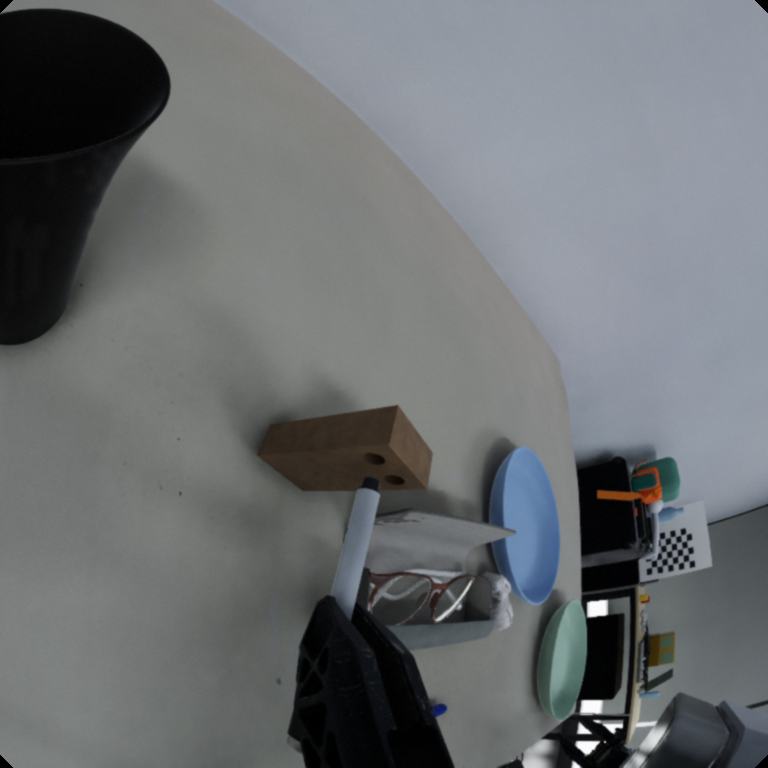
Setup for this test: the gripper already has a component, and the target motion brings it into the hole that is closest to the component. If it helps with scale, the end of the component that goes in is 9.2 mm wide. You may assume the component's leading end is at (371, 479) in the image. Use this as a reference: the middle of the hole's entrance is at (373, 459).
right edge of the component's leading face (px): (380, 482)
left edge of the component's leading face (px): (362, 477)
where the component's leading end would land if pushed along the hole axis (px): (378, 452)

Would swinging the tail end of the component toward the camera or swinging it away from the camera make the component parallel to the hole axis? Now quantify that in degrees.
1 degree toward
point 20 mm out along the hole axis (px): (363, 500)
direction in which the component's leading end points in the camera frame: [0.20, -0.77, 0.61]
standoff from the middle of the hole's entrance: 13.0 mm

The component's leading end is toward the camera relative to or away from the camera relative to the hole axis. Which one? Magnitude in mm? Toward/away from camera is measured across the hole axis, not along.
6.7 mm toward
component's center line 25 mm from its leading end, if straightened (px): (357, 537)
